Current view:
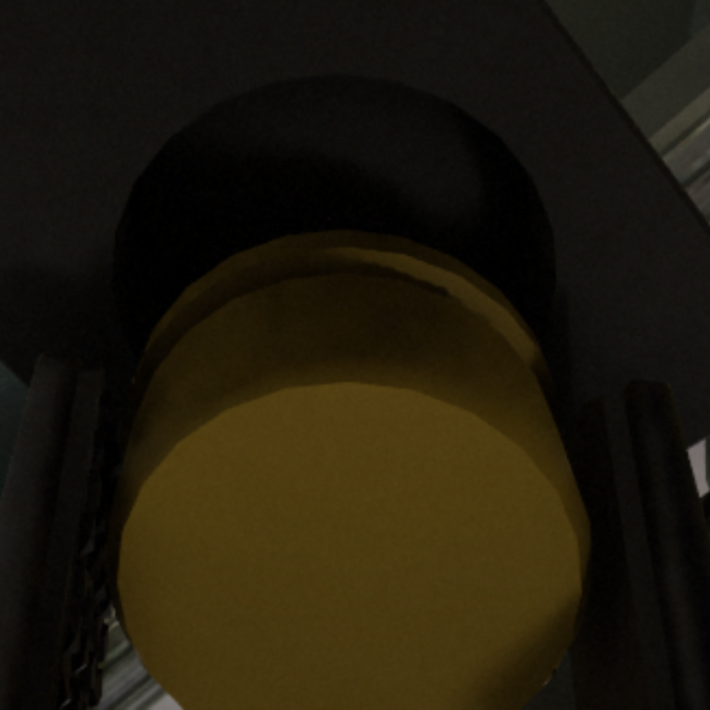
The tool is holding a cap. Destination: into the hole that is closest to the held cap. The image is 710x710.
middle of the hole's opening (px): [332, 282]
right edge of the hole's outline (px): [557, 270]
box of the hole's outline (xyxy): [111, 73, 556, 464]
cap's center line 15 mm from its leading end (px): [344, 515]
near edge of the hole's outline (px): [320, 73]
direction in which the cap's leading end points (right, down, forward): [0.04, -0.28, 0.96]
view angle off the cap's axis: 33 deg
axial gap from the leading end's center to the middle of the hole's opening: 5.3 mm
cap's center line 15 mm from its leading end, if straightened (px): [347, 526]
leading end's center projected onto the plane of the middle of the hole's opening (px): [339, 396]
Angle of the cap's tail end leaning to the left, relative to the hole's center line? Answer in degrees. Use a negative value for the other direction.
1
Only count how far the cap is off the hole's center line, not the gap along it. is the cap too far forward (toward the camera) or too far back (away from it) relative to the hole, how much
too far back, 14.6 mm
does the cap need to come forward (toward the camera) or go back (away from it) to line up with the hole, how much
forward, 14.6 mm
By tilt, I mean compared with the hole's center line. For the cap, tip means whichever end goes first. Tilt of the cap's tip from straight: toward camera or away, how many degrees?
Away, 5°
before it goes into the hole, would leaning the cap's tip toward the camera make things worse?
no
